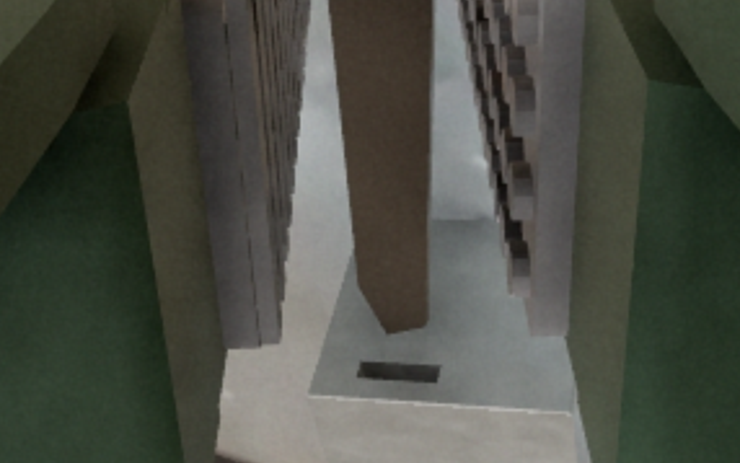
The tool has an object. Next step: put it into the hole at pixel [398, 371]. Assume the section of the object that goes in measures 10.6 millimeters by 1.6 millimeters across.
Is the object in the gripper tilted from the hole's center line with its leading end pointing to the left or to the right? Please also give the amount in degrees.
Left, 6.4 degrees

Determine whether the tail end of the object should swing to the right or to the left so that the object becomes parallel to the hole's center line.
Left

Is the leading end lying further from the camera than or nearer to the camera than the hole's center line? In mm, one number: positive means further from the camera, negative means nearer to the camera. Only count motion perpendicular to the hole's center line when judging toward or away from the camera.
5.4

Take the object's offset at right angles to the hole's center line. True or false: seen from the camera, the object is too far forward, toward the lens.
False

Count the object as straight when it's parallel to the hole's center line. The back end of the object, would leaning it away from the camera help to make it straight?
Yes

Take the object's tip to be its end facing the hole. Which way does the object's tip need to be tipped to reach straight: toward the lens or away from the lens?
Toward the lens, by 5.4°.

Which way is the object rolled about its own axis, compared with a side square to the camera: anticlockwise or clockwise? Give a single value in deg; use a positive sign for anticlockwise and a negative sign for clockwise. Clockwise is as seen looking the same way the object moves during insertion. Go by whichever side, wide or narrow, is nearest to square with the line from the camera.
-18.6

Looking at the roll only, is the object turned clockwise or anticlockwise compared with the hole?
Clockwise

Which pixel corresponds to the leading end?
(393,332)

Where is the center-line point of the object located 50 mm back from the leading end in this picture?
(382,75)

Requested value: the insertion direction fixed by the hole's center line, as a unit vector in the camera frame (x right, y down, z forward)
[0.15, 0.73, 0.66]

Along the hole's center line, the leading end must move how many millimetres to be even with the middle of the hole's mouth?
2.7 mm

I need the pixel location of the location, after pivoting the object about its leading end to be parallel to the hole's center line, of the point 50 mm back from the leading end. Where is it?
(331,60)

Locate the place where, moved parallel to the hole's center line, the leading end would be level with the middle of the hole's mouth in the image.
(396,343)
